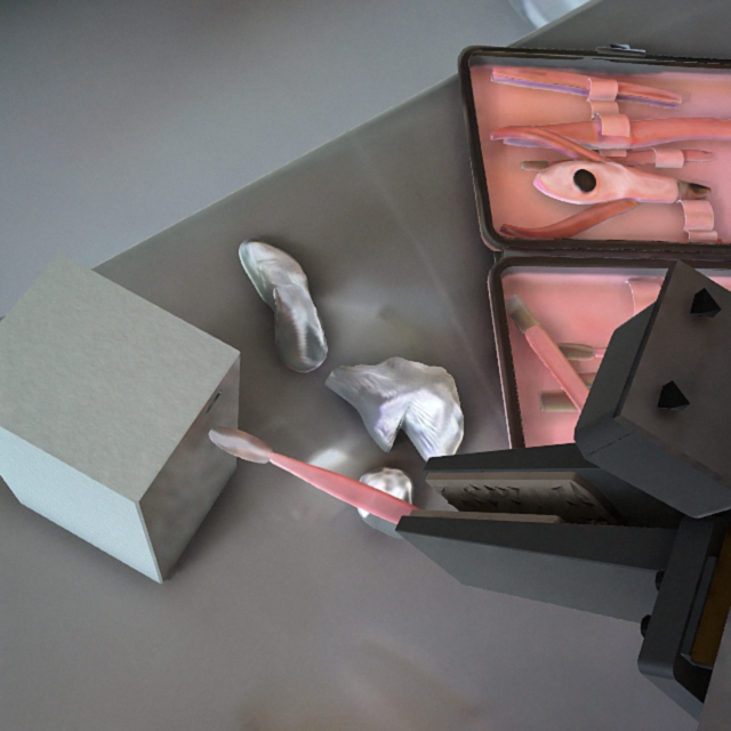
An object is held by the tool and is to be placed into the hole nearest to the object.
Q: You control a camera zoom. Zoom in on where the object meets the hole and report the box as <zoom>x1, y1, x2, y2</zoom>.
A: <zoom>150, 340, 320, 510</zoom>
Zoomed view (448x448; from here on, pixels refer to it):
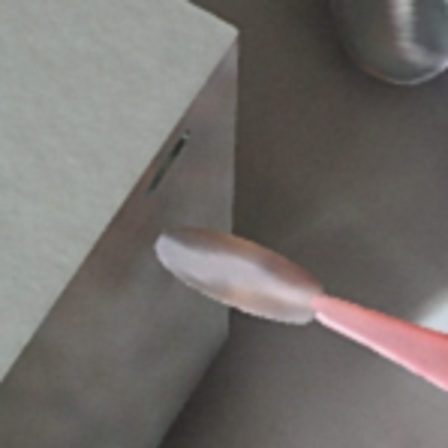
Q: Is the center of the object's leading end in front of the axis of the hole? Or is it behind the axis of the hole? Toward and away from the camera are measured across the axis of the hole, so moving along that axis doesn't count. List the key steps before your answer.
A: Leading end at (159, 239), hole at (167, 164)
Gap along the axis ≈ 1.8 mm
Pushed straight in, it lands at (143, 231)
Its miss has a component of 12.3 px away from the viewer
Scale that way ≈ 2.27 px/mm
Offset = 12.3 / 2.27 = 5.4 mm
So: behind
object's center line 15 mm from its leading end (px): (305, 301)
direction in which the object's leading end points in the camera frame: [-0.92, -0.38, 0.01]
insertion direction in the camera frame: [-0.88, -0.47, 0.09]
